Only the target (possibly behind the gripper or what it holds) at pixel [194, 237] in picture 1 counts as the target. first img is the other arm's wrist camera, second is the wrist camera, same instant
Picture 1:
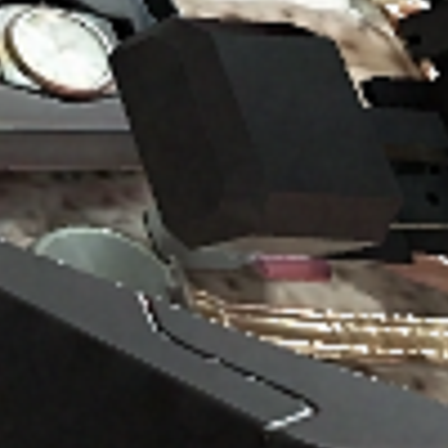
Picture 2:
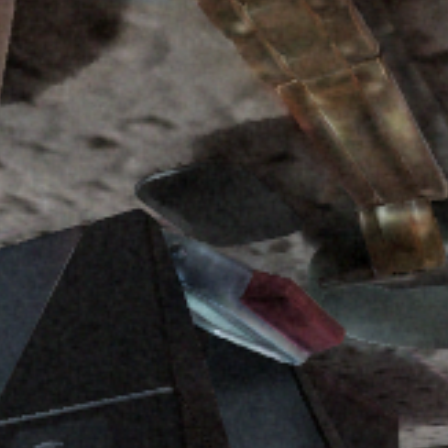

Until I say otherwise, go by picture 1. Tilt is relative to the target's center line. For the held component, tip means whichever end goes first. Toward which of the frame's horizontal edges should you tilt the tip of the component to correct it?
Toward the top edge

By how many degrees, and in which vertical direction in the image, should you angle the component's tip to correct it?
23° up

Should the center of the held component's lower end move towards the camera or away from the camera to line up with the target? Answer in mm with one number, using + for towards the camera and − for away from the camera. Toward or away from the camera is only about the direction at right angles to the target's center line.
4.2

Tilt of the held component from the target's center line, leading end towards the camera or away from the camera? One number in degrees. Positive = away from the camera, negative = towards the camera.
-13

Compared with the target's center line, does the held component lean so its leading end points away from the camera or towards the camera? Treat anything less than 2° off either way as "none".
towards

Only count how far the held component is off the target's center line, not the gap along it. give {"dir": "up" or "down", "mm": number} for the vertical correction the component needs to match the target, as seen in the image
{"dir": "up", "mm": 6.4}

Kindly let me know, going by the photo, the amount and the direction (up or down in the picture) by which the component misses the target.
Down, 6.4 mm
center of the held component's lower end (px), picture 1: [252, 238]
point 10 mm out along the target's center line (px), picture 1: [216, 229]
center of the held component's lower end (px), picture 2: [223, 271]
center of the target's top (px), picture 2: [221, 210]
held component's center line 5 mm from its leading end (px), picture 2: [209, 299]
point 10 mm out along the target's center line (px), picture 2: [219, 262]
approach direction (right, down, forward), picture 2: [0.05, -0.90, 0.42]
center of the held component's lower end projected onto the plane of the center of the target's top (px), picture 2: [226, 189]
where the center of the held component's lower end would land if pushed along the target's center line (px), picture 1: [217, 251]

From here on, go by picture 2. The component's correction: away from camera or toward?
Away from the camera.

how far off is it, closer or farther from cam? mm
closer, 7.6 mm
